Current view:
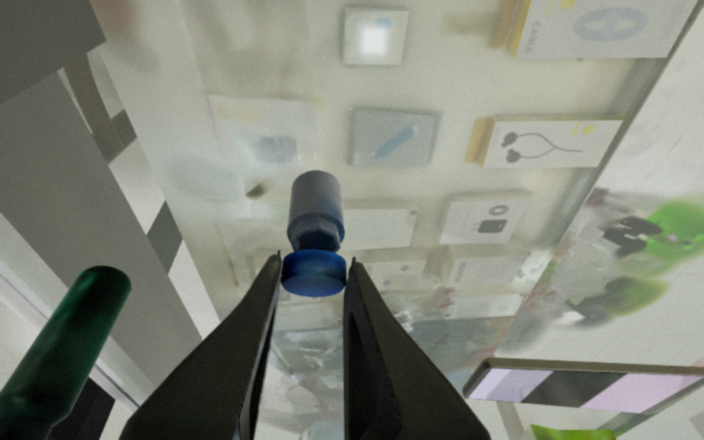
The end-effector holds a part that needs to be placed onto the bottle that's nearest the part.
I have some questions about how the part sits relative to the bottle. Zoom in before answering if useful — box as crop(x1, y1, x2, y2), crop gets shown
crop(270, 220, 380, 330)
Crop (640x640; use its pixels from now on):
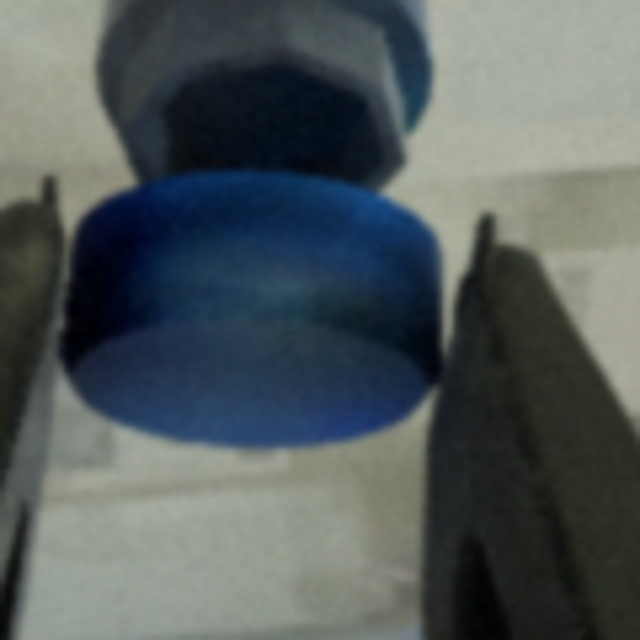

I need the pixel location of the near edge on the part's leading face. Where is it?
[257, 170]

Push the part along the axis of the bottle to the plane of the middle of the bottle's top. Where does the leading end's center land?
[259, 181]

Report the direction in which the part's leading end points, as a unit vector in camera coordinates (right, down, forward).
[-0.01, -0.85, 0.53]

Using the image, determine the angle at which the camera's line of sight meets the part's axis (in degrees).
65 deg

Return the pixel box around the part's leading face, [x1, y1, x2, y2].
[71, 170, 442, 328]

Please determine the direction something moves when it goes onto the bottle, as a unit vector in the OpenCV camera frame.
[-0.07, -0.67, 0.74]

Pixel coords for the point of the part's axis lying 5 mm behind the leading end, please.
[254, 321]

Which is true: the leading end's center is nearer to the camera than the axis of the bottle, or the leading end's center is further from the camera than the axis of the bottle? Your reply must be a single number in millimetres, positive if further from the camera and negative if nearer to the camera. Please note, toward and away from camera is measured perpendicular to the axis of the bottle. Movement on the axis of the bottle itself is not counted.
3.2

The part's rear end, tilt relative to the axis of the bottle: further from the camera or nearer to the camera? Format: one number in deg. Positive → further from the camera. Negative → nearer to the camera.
16

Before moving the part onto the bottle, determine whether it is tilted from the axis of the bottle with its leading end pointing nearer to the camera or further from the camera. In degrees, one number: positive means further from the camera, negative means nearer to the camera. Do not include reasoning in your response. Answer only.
-16

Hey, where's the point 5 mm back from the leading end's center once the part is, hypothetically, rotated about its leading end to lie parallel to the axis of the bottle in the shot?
[257, 311]

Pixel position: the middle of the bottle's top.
[264, 151]
